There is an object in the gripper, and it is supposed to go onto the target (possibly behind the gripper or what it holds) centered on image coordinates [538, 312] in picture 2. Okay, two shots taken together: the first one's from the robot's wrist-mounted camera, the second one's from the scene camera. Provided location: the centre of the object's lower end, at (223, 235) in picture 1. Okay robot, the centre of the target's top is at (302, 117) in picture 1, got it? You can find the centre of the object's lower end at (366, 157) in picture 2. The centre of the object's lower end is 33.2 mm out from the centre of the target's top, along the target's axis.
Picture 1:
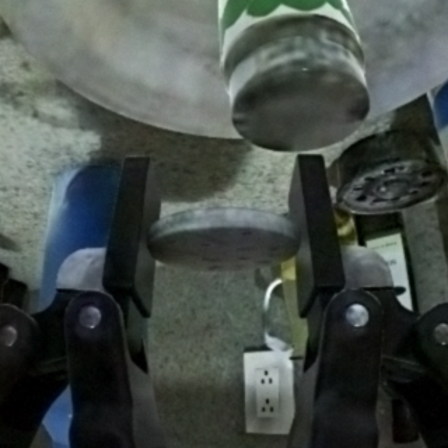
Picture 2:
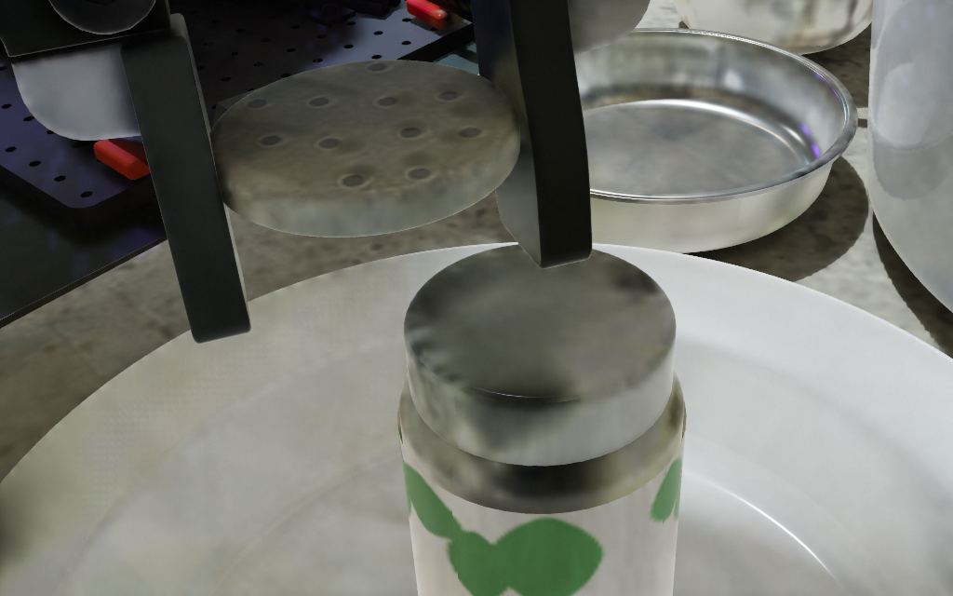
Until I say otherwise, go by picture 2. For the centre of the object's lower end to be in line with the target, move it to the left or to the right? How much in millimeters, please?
right, 22.1 mm
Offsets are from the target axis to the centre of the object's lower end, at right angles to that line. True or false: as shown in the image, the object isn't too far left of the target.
False
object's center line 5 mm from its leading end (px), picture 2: (361, 122)
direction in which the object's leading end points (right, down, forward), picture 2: [0.06, 0.81, 0.58]
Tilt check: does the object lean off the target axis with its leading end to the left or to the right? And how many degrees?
right, 1°
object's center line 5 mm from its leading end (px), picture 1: (223, 254)
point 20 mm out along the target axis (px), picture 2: (536, 198)
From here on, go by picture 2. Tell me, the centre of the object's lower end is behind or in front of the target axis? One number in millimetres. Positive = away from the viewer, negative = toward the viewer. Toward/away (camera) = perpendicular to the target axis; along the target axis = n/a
-9.2
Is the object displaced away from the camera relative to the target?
No
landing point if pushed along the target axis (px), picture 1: (220, 127)
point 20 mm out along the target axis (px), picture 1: (311, 179)
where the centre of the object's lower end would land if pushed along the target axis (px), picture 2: (391, 361)
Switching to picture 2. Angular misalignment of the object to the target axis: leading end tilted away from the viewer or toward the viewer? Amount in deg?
0°
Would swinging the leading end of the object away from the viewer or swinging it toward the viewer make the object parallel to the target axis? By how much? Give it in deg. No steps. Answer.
0°
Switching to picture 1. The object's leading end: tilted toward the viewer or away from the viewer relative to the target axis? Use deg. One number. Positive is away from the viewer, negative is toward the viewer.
0
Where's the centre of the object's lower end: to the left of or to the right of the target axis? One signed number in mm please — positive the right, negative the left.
-23.9
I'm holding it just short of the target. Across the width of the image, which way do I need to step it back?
To the right.
